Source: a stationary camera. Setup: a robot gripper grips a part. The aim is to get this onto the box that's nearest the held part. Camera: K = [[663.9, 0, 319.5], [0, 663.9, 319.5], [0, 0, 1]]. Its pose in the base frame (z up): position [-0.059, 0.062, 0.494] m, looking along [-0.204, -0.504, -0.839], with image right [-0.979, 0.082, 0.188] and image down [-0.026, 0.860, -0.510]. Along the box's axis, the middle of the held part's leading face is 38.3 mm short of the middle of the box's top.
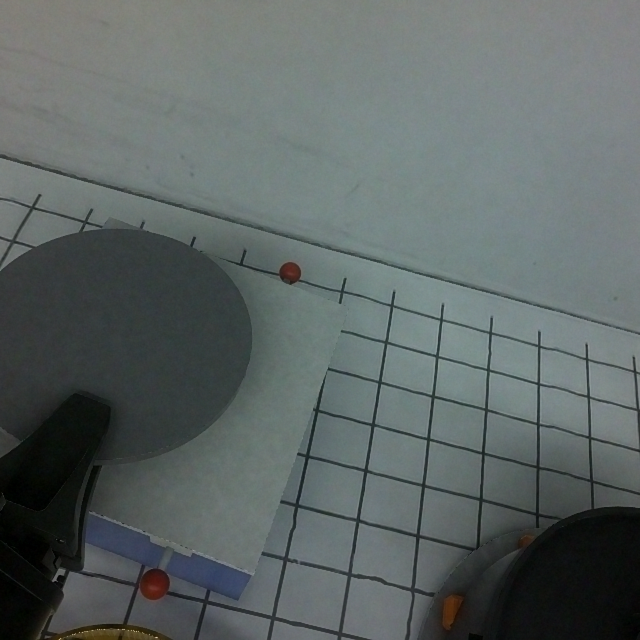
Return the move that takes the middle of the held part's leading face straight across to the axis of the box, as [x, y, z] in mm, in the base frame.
[-31.2, 2.2, 0.0]
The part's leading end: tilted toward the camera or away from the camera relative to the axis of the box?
Toward
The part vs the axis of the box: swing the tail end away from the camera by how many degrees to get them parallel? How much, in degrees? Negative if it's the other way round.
-4
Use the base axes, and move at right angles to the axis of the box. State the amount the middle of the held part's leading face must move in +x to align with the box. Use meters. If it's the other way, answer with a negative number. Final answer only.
-0.0312
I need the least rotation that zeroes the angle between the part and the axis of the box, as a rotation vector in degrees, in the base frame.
[-4, 0, 0]
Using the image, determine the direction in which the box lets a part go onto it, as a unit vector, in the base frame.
[0.00, 0.00, -1.00]
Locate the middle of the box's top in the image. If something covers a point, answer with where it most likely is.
(172, 372)
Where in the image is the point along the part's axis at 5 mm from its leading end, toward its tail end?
(114, 332)
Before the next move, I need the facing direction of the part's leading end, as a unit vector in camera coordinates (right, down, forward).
[-0.18, 0.57, 0.80]
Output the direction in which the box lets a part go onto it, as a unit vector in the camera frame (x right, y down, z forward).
[-0.19, 0.51, 0.84]
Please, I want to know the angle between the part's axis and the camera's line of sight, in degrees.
34
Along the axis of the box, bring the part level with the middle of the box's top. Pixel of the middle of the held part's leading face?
(119, 368)
